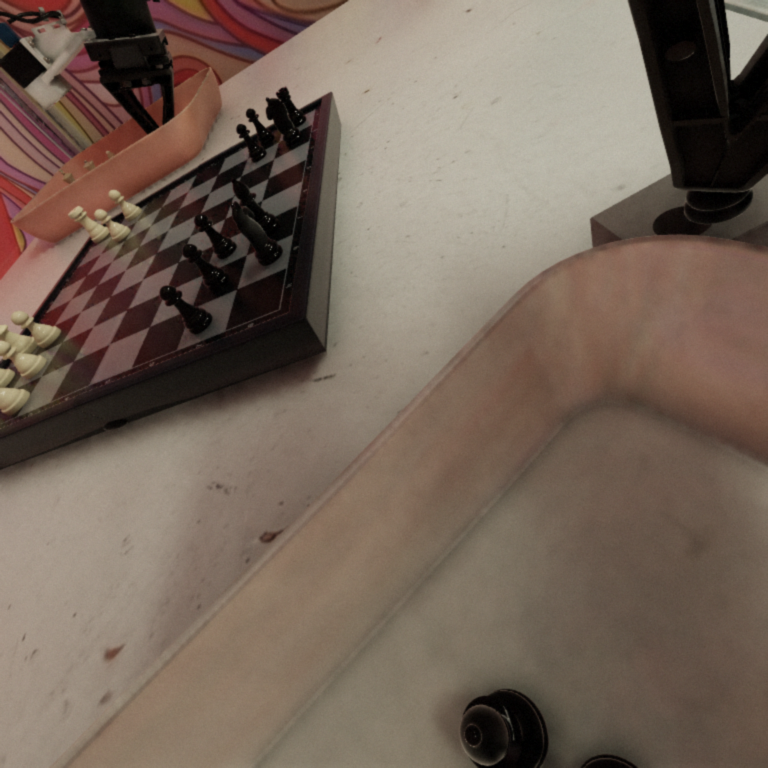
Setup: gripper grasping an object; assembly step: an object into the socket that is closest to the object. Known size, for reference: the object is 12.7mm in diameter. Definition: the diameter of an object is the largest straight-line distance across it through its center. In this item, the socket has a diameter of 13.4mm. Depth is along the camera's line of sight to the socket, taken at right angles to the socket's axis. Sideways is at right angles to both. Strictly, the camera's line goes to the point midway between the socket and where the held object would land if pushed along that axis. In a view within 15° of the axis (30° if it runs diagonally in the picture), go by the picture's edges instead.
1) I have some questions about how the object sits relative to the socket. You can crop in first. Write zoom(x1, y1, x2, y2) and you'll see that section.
zoom(598, 140, 768, 310)
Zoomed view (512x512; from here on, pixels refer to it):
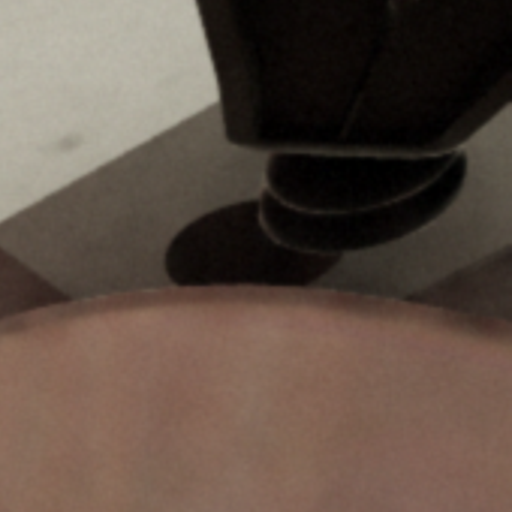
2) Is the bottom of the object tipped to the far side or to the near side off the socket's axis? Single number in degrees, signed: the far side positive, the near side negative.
0
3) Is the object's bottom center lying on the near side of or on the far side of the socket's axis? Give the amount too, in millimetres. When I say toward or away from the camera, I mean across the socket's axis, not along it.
6.4 mm to the near side
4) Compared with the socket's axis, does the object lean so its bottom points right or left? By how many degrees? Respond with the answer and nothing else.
4 degrees right
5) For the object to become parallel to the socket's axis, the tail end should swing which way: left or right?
right
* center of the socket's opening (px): [253, 248]
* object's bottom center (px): [357, 201]
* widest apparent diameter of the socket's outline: 186 px
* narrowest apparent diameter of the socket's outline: 98 px
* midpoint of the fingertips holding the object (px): [352, 65]
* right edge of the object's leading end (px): [464, 185]
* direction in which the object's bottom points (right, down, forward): [0.48, 0.57, 0.67]
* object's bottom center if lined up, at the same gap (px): [261, 162]
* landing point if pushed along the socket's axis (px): [343, 290]
